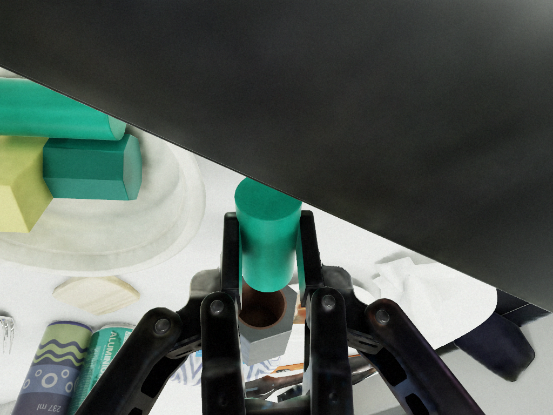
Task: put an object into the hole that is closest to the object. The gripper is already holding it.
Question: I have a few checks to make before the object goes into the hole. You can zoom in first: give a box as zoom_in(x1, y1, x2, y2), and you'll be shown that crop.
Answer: zoom_in(150, 190, 340, 380)
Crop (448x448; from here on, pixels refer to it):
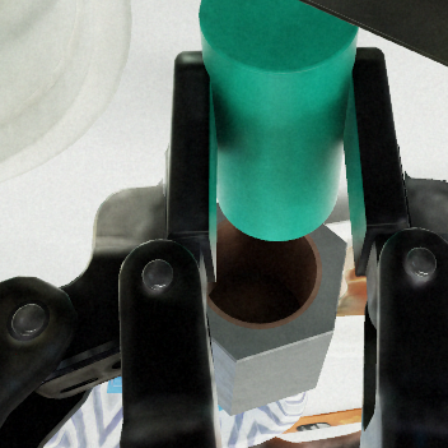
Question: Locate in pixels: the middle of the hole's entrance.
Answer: [259, 266]
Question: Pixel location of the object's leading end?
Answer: [277, 185]
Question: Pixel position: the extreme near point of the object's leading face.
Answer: [269, 242]
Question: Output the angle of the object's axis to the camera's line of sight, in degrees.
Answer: 31
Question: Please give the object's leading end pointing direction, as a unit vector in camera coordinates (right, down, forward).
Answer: [-0.03, 0.65, 0.76]
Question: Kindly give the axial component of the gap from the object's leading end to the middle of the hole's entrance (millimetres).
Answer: 36.0
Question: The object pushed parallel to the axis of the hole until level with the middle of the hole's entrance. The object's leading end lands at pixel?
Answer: [266, 259]
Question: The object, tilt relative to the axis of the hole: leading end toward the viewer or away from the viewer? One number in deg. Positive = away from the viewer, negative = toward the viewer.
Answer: 2
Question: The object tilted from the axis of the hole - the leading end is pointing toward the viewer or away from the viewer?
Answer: Away
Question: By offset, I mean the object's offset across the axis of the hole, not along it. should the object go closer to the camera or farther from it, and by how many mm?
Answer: closer to the camera, 2.3 mm
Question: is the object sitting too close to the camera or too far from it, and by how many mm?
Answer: too far from the camera, 2.3 mm
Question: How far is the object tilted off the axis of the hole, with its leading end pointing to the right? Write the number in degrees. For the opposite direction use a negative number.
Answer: 4
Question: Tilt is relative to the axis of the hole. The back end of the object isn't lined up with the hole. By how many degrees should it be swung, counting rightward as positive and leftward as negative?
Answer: +4°
